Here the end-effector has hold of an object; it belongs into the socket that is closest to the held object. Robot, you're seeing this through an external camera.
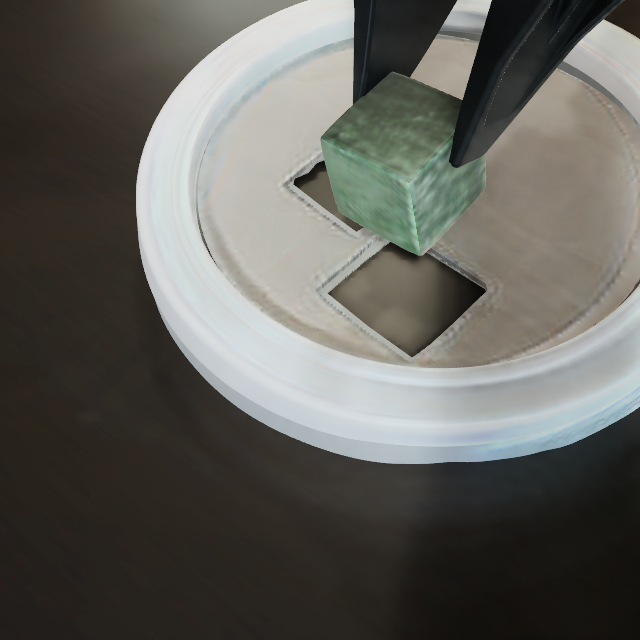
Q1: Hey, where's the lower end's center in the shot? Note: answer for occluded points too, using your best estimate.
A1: (411, 201)
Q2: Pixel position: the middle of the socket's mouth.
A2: (401, 289)
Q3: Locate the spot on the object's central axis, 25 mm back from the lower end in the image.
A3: (401, 135)
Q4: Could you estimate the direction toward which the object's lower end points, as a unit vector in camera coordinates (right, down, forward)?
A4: [0.19, 0.56, 0.81]
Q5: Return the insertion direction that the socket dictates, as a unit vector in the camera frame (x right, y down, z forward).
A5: [0.05, 0.57, 0.82]
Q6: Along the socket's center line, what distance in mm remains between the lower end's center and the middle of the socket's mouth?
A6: 22.2 mm
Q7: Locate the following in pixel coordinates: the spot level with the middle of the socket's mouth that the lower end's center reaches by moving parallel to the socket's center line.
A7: (409, 252)
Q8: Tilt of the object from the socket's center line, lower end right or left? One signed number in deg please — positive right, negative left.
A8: 8
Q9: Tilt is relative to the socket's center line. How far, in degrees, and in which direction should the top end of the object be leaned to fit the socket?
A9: 8° to the right
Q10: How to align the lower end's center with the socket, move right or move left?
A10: Left
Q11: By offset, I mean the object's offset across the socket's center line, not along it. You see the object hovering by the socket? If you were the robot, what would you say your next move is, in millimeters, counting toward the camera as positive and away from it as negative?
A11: +13.7 mm
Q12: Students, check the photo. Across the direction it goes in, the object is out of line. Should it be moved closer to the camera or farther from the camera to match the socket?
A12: Closer
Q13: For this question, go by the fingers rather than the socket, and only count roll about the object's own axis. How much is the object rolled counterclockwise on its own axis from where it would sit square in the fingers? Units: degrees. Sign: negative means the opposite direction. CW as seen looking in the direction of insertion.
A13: 1
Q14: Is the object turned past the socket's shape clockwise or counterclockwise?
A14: counterclockwise
